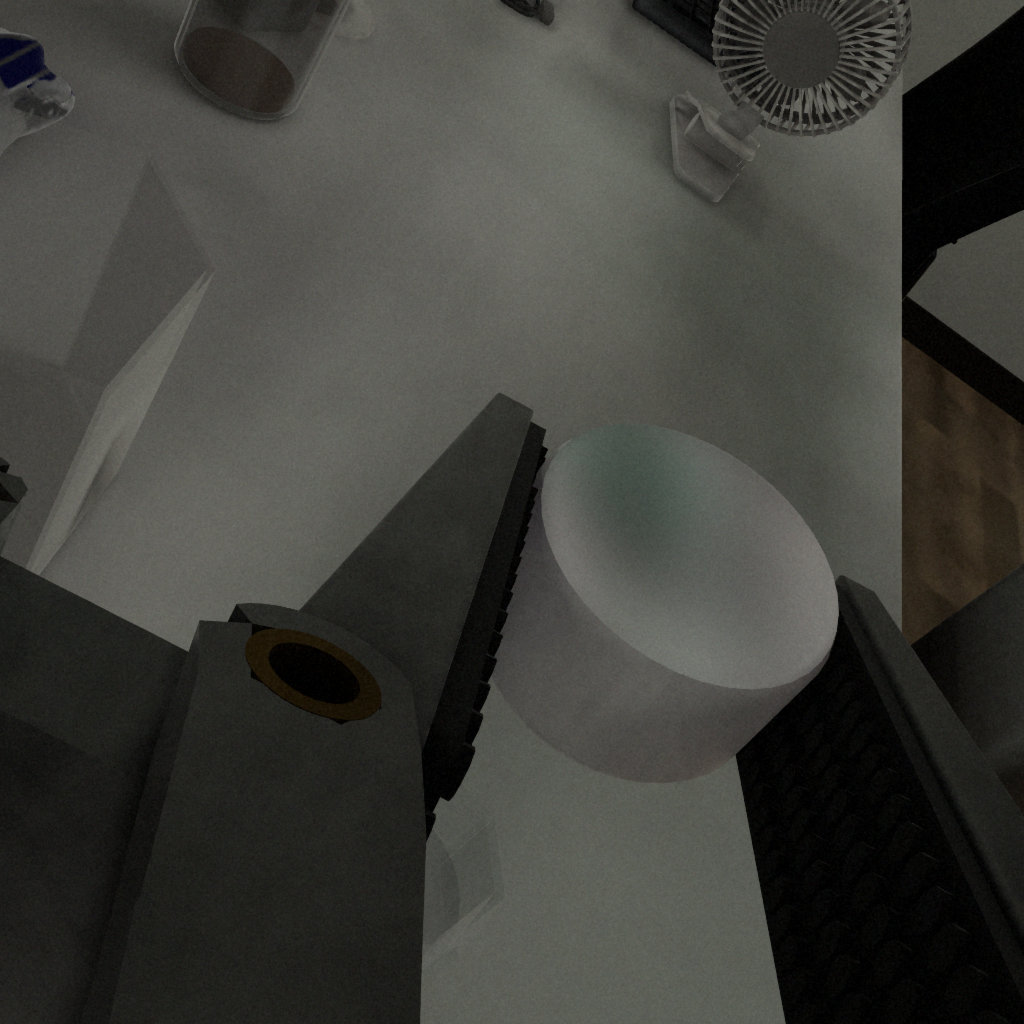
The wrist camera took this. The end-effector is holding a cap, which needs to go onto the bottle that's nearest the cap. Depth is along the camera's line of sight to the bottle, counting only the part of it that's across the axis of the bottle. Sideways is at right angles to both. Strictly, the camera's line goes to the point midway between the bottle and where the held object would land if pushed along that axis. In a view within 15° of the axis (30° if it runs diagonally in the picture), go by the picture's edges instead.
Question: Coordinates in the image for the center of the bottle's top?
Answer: (406, 848)
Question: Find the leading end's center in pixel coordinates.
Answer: (611, 650)
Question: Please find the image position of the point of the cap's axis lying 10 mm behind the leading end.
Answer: (654, 596)
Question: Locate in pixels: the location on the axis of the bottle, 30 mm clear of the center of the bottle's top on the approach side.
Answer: (534, 729)
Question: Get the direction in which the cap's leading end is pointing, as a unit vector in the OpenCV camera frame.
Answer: [-0.38, 0.63, 0.68]
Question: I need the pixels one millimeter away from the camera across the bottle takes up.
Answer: 6.9
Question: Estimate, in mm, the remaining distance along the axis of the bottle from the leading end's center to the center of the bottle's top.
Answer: 37.3 mm
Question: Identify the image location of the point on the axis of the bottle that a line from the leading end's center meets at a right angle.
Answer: (572, 694)
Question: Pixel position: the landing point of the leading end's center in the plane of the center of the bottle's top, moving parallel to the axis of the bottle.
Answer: (447, 803)
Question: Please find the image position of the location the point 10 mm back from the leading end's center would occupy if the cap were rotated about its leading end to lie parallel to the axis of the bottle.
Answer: (666, 599)
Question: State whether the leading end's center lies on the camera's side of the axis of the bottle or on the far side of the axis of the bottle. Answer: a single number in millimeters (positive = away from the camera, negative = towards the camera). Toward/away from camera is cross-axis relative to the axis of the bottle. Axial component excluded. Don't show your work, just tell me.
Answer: 9.2
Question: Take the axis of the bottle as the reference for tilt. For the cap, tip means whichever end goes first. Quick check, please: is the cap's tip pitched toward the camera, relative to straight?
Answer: No
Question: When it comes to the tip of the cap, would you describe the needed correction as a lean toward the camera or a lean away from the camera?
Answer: Toward
